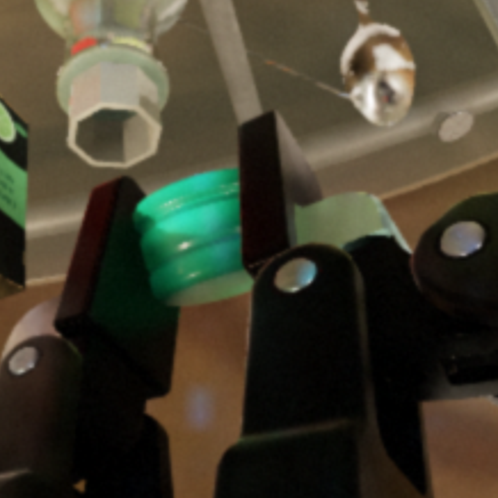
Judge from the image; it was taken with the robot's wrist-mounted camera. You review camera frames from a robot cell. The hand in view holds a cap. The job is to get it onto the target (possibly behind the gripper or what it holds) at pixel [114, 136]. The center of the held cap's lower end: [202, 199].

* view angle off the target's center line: 46°
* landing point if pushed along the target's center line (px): [186, 111]
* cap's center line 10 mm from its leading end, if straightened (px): [211, 244]
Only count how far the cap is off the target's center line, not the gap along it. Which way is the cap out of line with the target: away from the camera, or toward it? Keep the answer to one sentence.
It is out of line toward the camera.
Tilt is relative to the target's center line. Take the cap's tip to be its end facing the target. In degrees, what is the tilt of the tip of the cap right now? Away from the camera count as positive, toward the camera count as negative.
-18°
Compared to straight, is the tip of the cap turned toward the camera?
Yes
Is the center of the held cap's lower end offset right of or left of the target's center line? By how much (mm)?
15.5 mm right
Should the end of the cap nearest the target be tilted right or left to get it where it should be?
right
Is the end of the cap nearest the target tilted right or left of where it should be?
left
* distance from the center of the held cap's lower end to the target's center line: 16.5 mm
